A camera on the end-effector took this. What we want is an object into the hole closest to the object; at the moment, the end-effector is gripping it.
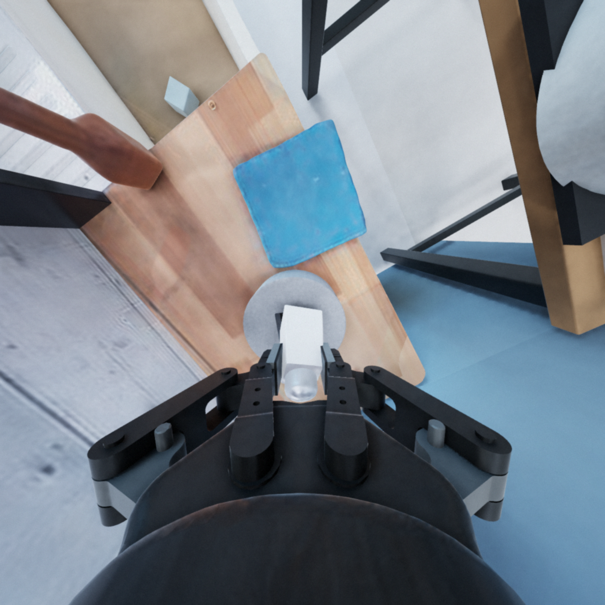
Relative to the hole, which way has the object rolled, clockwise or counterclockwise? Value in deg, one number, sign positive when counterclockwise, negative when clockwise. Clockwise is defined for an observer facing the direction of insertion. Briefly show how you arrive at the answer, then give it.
Across its leading end, its midline runs from [282, 318] to [317, 323]
Matched to the hole, that would run from [282, 322] to [318, 319]
So it's rolled about 18° clockwise
Final answer: -18
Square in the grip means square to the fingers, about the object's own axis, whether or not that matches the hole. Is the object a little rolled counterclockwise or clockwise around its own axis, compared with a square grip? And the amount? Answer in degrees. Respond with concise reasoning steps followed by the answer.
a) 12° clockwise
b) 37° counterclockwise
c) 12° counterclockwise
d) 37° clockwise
Across its leading end, its midline runs from [282, 318] to [317, 323]
Square in the fingers, that would run from [281, 321] to [318, 320]
So it's rolled about 12° clockwise
Final answer: a
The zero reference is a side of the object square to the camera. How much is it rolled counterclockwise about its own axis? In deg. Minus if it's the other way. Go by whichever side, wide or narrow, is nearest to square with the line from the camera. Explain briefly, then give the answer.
Across its leading end, its midline runs from [282, 318] to [317, 323]
Square to the camera, that would run from [281, 321] to [318, 321]
So it's rolled about 11° clockwise
Final answer: -11
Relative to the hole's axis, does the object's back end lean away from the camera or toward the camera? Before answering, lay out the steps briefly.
If it were straight, the object would be seen about 24° from end-on
It's seen about 42° from end-on
Its back end leans 42 - 24 = 18° away from the camera, so its leading end points toward the camera
Final answer: Away
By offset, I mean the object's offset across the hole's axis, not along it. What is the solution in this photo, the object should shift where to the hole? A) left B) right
A
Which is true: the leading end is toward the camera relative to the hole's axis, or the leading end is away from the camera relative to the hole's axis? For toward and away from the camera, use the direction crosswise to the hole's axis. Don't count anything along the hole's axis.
Toward
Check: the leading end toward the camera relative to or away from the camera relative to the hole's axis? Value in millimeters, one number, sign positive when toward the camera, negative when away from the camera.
12.0
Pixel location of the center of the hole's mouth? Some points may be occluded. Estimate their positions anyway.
[294, 327]
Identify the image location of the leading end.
[300, 321]
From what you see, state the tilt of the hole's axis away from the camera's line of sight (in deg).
26°
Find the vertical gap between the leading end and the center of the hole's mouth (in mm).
10.0 mm
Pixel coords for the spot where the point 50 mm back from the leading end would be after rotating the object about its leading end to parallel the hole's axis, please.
[299, 350]
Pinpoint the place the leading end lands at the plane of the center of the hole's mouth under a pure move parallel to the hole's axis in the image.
[300, 317]
